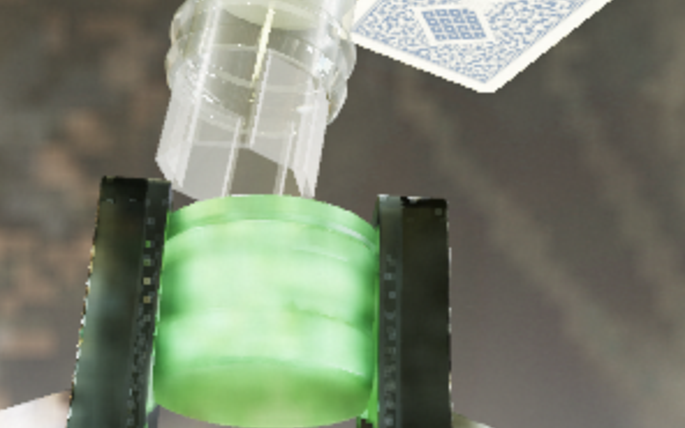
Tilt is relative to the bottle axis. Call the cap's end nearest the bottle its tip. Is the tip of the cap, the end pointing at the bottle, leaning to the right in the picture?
No
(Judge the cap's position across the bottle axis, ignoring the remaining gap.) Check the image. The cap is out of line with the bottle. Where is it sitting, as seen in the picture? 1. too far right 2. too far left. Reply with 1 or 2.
1
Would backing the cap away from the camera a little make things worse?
No
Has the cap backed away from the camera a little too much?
No
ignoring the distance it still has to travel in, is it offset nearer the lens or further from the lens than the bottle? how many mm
nearer the lens, 13 mm
